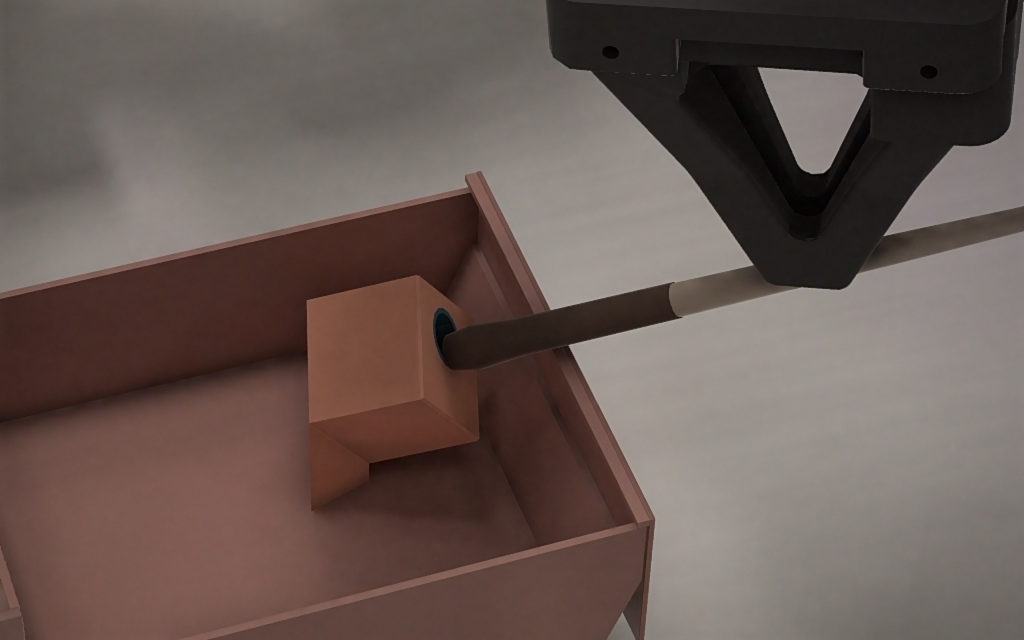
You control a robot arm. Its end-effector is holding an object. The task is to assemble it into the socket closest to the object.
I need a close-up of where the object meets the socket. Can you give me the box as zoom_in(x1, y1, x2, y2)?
zoom_in(390, 230, 610, 450)
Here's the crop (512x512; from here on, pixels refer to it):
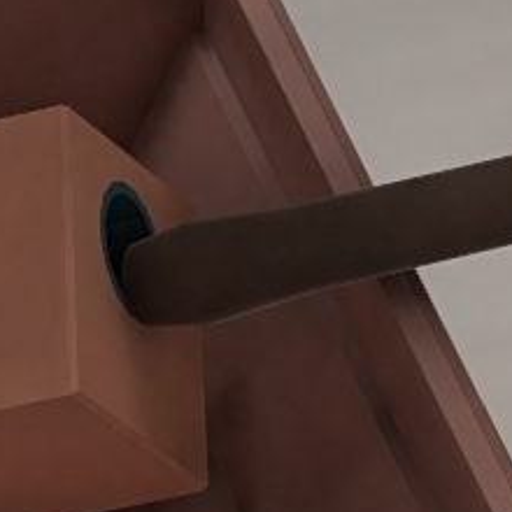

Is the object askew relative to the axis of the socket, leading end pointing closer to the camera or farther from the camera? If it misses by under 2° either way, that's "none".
Farther

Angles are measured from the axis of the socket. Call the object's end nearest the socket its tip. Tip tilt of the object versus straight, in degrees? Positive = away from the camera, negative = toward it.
+4°

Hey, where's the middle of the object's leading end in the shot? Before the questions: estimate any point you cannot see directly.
(143, 286)

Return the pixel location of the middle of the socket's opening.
(131, 252)

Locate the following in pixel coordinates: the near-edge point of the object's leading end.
(122, 291)

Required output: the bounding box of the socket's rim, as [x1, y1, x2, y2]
[105, 193, 157, 311]

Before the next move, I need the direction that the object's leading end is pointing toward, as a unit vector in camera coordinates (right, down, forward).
[-0.88, 0.21, 0.43]

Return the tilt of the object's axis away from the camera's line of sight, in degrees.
63

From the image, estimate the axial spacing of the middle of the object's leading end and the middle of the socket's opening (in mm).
0.6

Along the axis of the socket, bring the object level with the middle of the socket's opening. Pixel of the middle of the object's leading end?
(136, 287)

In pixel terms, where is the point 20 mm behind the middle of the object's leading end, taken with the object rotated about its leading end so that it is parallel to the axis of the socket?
(377, 235)
